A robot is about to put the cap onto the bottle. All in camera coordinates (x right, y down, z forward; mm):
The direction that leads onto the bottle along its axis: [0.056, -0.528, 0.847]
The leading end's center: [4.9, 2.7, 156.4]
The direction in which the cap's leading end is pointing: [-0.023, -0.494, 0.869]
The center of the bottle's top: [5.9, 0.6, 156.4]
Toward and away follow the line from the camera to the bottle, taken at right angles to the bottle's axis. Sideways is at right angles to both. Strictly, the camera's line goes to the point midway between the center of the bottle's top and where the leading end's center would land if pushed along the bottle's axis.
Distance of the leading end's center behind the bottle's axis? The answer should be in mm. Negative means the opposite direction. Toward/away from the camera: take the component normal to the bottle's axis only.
1.8
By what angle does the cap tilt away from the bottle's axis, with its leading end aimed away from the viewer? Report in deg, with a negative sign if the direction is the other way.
2
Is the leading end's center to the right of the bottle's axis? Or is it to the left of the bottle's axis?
Left
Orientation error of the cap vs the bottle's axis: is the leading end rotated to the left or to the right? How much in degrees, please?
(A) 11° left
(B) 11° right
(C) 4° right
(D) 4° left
D
